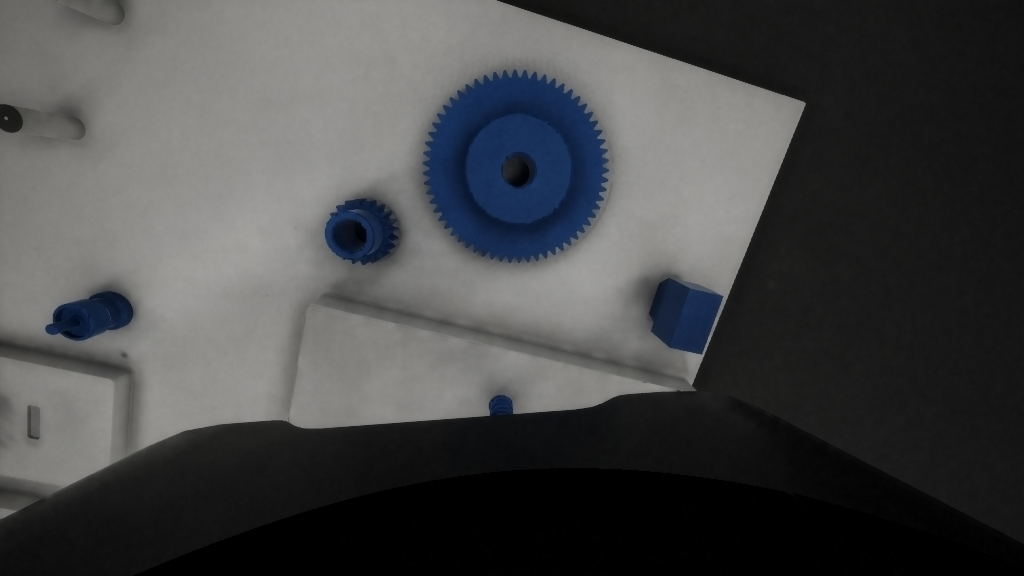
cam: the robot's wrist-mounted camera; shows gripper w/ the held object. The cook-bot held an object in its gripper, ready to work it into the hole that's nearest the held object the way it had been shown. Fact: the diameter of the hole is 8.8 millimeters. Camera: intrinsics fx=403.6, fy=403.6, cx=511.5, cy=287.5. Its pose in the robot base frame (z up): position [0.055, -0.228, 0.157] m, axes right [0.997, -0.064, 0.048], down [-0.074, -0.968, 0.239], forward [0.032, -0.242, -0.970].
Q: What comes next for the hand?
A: Shift the object 3 mm away from the camera. Then push it straight in.
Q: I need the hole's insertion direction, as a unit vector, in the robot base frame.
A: [0.00, 0.00, -1.00]
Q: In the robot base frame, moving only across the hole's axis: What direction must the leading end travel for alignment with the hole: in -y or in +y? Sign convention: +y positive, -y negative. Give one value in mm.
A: -3
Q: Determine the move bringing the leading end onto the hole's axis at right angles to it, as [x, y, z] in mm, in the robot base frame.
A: [-0.3, -2.6, 0.0]
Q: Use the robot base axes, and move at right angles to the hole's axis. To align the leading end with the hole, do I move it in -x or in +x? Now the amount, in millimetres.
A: 0 mm
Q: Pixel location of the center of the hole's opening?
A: (500, 406)
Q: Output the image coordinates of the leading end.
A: (501, 404)
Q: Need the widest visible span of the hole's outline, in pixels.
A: 24
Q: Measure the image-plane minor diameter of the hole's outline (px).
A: 21
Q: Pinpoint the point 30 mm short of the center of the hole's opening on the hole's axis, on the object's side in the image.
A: (502, 457)
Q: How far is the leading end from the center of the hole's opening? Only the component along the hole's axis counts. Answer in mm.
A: 3 mm
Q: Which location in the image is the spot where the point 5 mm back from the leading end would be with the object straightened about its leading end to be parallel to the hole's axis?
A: (501, 411)
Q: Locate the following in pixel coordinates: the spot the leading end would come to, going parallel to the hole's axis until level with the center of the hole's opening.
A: (501, 399)
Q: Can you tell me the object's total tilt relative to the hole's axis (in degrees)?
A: 1
